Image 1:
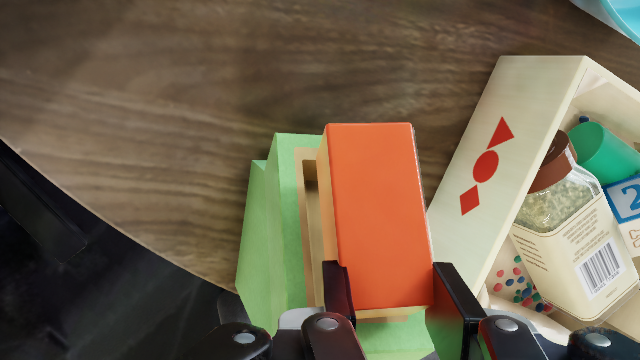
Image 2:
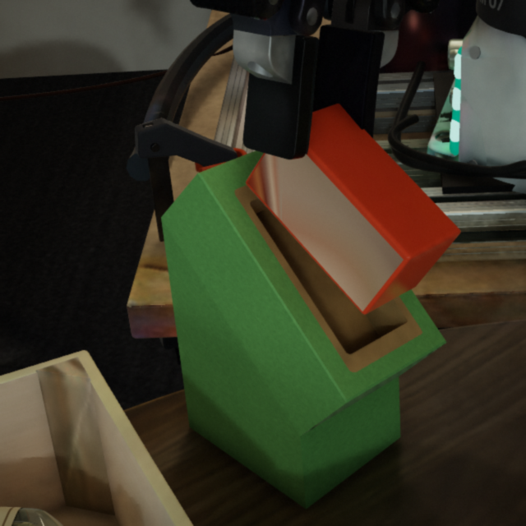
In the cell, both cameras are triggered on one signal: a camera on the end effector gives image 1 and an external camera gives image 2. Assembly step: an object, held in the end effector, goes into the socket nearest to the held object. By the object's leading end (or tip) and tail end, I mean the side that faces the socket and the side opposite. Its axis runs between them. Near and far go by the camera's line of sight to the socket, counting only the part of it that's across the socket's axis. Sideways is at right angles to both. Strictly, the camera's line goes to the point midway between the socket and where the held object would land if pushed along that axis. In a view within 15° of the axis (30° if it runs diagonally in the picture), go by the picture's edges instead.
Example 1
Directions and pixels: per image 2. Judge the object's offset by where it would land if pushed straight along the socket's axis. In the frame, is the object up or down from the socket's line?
It's up from the line in the frame.
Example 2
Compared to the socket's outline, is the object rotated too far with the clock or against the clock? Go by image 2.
against
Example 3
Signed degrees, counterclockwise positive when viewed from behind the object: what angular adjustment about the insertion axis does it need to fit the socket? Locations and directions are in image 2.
-2
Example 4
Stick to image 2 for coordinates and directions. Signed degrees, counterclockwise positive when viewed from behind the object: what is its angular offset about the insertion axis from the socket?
+2
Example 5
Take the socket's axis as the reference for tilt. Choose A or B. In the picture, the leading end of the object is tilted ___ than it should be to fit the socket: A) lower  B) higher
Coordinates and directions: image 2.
A
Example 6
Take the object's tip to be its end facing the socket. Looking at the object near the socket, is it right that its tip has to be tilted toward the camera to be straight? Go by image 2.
No
